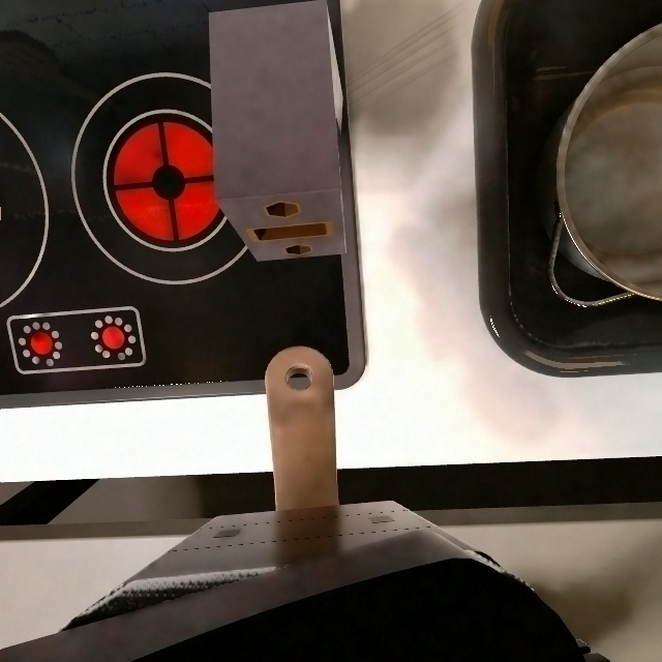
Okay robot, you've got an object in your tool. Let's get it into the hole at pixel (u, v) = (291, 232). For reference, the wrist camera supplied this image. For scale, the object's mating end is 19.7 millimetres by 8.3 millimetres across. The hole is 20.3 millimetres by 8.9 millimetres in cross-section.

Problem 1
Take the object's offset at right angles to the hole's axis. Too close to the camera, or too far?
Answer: Too far.
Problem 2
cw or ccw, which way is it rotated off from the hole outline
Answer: cw
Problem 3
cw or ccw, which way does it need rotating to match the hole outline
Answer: ccw
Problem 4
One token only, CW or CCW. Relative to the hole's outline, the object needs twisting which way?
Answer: CCW
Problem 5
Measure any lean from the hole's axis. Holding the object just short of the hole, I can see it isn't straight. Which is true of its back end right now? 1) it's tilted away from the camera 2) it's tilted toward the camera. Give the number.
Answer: 2
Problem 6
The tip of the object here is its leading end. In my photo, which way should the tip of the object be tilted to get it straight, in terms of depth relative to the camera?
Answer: Toward the camera
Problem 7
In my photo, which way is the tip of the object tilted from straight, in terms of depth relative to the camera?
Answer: Away from the camera
